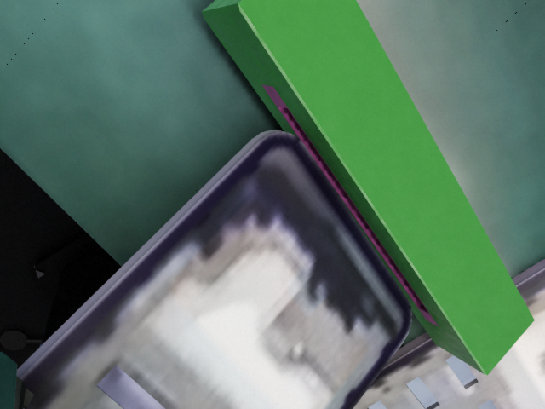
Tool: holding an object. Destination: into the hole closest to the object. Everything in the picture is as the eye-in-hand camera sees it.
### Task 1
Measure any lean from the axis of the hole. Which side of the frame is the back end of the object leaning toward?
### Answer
Right
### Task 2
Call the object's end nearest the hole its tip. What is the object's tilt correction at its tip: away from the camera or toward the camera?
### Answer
The tip needs 7° toward the camera.
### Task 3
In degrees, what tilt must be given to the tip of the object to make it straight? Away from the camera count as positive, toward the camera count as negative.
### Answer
-7°
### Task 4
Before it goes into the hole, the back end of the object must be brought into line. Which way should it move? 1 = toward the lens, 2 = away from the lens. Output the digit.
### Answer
2
